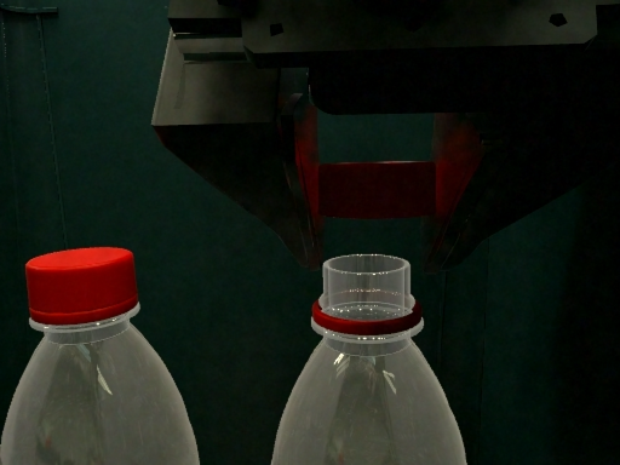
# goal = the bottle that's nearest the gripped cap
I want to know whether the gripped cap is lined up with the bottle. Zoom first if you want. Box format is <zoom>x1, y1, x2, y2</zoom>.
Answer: <zoom>300, 150, 480, 330</zoom>
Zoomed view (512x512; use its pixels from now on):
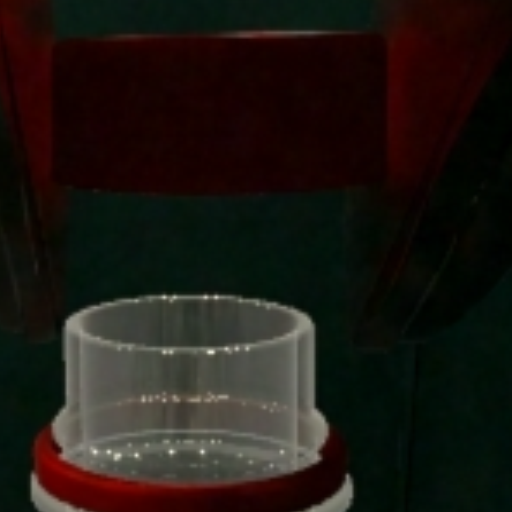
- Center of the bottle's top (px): (187, 320)
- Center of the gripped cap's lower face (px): (217, 176)
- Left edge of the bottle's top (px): (63, 320)
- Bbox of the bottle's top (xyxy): [65, 294, 313, 350]
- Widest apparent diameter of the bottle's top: 248 px
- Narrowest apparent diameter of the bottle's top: 55 px
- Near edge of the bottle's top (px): (186, 350)
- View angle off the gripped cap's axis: 84°
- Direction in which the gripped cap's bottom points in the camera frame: [0.03, 0.99, 0.14]
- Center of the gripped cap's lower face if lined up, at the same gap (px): (186, 169)
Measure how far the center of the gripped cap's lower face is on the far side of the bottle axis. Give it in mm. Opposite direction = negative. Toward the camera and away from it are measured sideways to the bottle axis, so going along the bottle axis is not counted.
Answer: -5.4
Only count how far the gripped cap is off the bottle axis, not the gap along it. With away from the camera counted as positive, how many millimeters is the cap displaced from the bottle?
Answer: -5.4 mm
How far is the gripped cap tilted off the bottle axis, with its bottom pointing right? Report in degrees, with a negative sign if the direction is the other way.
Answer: 0
